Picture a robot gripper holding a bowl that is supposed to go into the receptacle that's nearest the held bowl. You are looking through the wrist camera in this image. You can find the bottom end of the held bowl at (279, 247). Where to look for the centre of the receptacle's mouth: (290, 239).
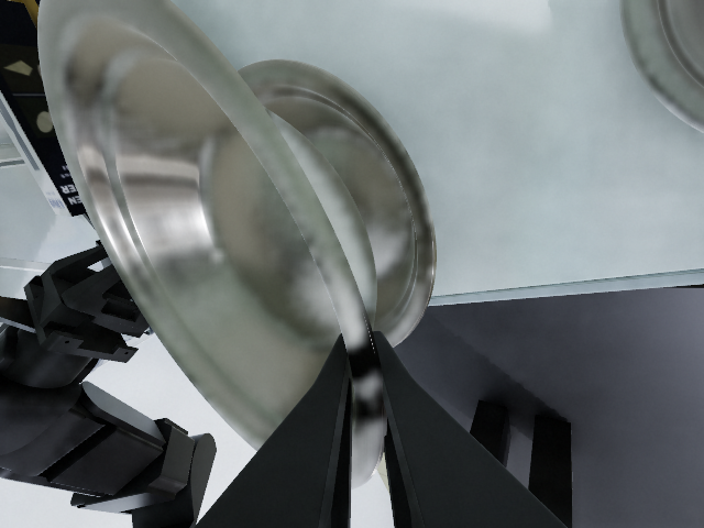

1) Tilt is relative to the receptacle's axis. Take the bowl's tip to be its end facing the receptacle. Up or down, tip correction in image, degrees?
Up 1.9°
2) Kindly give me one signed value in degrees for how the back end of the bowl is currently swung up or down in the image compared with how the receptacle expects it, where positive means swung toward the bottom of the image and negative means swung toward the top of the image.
-1.9°
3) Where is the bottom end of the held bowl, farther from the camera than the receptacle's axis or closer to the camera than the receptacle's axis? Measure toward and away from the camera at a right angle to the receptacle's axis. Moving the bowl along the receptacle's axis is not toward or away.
closer
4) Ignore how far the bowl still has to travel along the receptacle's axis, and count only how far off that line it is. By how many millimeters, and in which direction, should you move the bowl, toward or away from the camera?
31 mm away from the camera
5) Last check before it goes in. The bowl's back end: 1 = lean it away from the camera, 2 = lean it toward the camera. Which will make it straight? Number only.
2
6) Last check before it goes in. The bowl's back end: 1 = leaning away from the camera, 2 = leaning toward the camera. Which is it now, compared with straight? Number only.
1
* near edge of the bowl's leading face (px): (355, 208)
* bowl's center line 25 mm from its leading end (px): (248, 262)
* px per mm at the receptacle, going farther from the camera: 0.7
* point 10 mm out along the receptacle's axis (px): (281, 243)
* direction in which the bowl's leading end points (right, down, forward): [0.59, -0.41, 0.69]
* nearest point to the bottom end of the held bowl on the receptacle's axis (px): (256, 256)
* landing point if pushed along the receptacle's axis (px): (313, 229)
